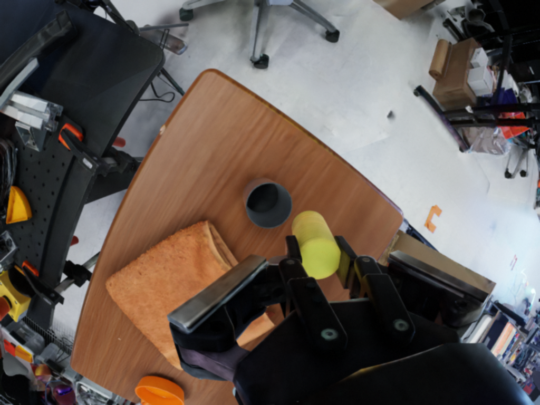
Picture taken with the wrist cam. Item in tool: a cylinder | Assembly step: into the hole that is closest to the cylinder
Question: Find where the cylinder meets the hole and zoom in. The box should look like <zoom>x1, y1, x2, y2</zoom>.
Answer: <zoom>230, 140, 400, 310</zoom>
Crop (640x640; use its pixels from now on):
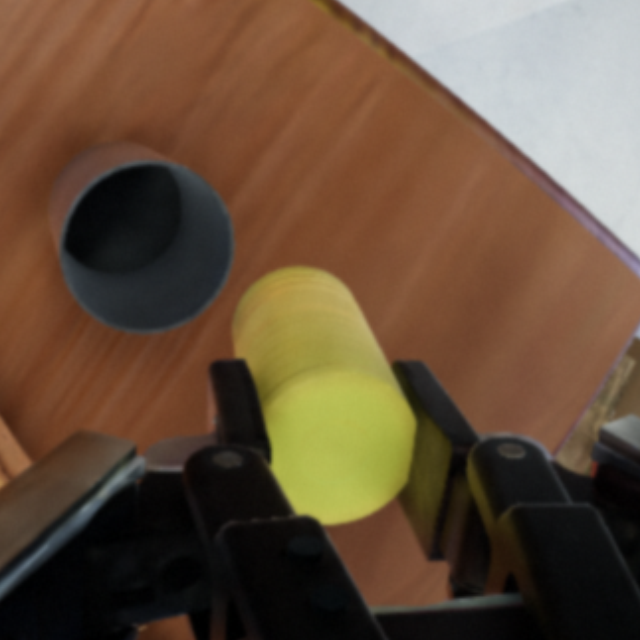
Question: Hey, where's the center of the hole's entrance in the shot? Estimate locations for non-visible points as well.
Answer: (148, 248)
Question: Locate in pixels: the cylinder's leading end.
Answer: (296, 327)
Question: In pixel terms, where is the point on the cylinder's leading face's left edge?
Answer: (232, 326)
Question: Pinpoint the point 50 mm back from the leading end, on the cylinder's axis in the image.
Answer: (327, 428)
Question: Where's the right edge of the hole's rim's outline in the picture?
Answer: (230, 246)
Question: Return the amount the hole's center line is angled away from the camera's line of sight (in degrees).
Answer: 14.7°
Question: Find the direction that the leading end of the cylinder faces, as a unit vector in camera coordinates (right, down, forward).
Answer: [0.04, -0.26, 0.96]
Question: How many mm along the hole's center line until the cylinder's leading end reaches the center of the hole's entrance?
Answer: Can't tell exactly when looking along the axis: roughly 23 to 46 mm. A side view would settle it.
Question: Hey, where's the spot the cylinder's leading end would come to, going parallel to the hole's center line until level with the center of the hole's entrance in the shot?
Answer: (264, 299)
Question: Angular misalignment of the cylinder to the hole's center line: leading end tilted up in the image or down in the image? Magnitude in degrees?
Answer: Up, 4.6°
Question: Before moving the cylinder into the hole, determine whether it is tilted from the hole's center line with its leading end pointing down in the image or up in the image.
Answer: Up
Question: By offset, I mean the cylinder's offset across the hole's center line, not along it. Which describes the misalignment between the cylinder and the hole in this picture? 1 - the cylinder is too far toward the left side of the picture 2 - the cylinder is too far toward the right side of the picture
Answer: 2
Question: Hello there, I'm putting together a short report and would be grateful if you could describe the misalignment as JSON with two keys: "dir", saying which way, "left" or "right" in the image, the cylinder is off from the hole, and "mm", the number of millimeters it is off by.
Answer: {"dir": "right", "mm": 30}
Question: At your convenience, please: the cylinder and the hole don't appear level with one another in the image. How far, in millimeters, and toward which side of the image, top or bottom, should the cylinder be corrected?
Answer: Toward the top, 14 mm
